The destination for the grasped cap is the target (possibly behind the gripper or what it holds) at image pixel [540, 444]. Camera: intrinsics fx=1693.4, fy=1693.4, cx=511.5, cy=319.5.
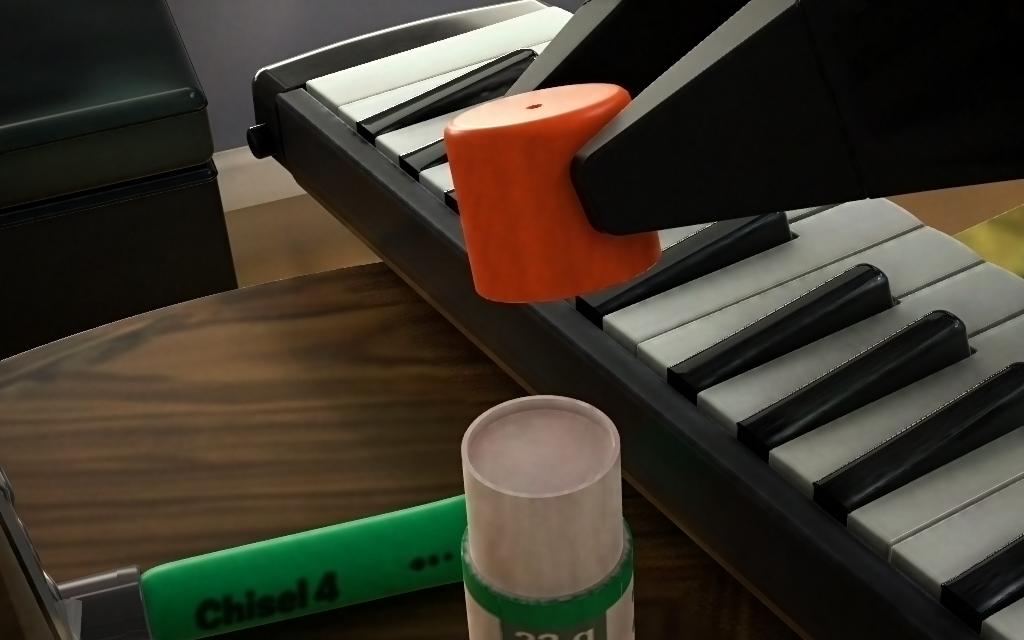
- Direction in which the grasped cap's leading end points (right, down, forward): [0.20, 0.94, 0.29]
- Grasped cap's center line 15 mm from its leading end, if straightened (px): (564, 176)
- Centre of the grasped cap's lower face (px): (568, 271)
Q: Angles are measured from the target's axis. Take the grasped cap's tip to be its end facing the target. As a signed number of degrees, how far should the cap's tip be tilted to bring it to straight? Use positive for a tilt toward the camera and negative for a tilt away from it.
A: -18°
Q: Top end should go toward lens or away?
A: toward
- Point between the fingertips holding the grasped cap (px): (532, 199)
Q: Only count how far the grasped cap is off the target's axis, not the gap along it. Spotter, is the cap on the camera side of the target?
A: No
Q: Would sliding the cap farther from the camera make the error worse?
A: Yes
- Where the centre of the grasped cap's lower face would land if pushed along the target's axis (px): (575, 422)
